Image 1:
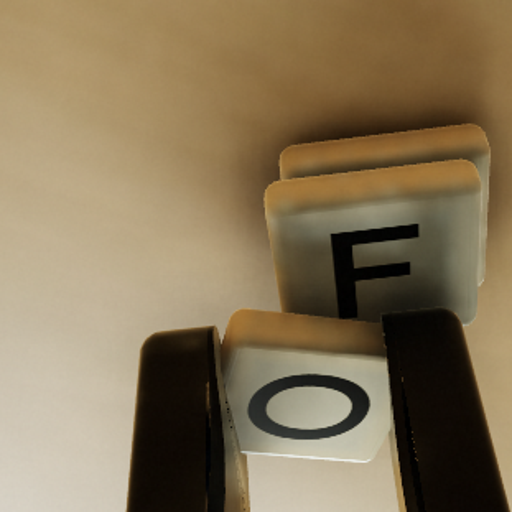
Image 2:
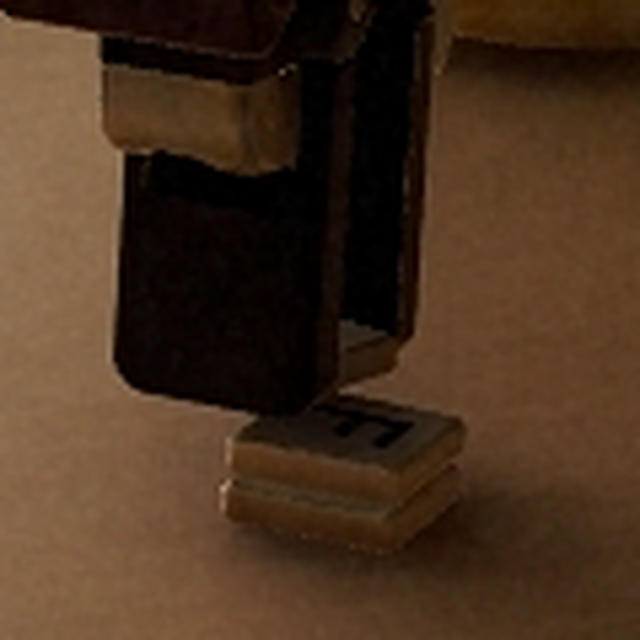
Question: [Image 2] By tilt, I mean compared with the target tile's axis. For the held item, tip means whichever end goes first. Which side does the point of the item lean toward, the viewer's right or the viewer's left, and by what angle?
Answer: The viewer's right, 2°
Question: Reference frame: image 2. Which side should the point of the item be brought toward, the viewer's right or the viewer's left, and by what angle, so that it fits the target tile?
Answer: The viewer's left, 2°
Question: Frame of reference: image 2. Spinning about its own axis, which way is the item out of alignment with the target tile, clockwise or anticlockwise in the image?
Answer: It's out clockwise.
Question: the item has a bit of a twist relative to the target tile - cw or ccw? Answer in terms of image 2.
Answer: cw
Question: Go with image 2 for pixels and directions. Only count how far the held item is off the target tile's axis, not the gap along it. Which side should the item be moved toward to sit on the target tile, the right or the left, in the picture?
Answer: right
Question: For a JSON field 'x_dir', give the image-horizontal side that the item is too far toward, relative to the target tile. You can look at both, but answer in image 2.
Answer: left
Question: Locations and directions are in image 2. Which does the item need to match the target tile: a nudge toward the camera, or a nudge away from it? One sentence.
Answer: It needs a nudge toward the camera.
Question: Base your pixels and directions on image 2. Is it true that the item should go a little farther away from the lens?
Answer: No
